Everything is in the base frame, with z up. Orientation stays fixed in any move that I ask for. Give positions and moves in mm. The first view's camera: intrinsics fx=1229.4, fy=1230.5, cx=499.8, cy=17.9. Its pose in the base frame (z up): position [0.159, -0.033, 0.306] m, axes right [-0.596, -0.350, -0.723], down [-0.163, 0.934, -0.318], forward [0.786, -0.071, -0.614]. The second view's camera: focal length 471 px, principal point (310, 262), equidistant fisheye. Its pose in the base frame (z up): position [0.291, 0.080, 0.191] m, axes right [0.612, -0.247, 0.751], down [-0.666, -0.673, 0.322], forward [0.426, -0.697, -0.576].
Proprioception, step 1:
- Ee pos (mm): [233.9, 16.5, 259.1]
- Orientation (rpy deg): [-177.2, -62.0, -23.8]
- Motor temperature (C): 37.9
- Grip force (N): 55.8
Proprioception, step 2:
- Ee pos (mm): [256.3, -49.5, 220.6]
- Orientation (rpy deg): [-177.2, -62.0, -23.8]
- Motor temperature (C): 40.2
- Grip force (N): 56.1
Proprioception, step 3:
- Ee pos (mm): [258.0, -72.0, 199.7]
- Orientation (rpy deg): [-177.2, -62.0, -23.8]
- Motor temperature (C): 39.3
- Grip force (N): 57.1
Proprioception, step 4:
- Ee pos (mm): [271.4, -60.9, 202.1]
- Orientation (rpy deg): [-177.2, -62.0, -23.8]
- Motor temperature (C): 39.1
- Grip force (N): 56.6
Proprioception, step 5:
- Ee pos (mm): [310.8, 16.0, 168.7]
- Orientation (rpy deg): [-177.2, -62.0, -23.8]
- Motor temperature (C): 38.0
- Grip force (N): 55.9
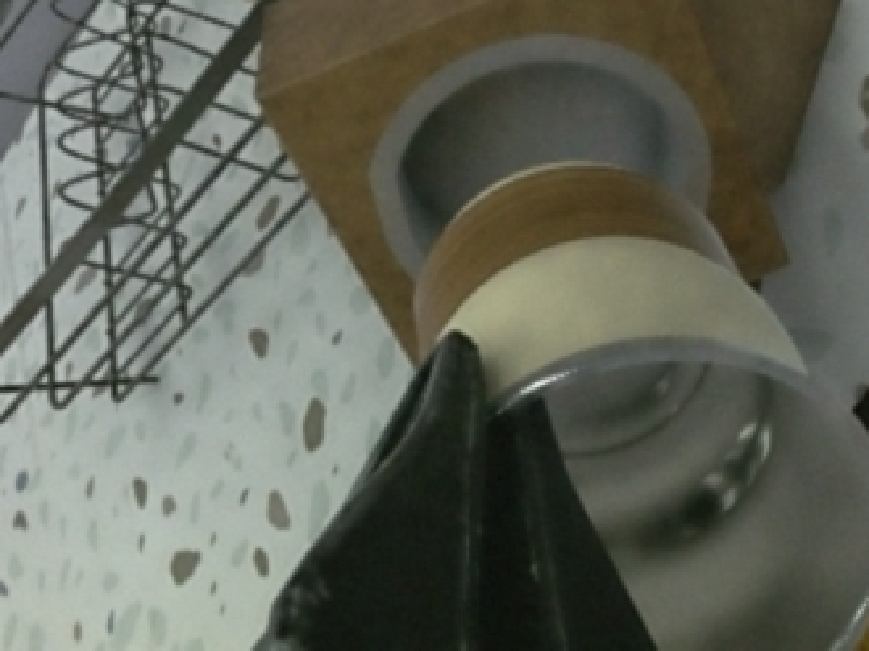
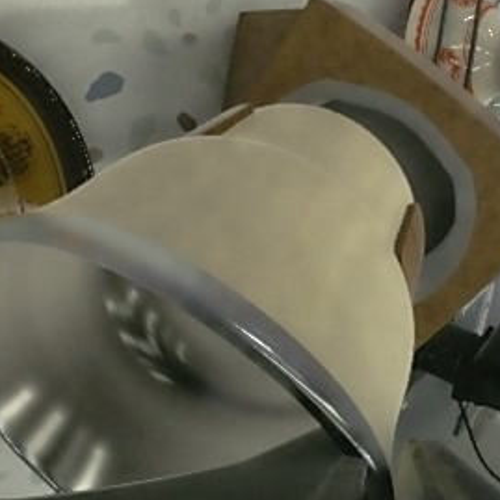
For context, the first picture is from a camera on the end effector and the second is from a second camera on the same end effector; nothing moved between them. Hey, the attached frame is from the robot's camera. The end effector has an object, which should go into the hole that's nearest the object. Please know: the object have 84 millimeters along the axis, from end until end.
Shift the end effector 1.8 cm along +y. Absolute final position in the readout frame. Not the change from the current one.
[310.8, 34.0, 168.7]
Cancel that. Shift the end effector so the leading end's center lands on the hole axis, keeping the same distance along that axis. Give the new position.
[310.3, 11.2, 173.4]
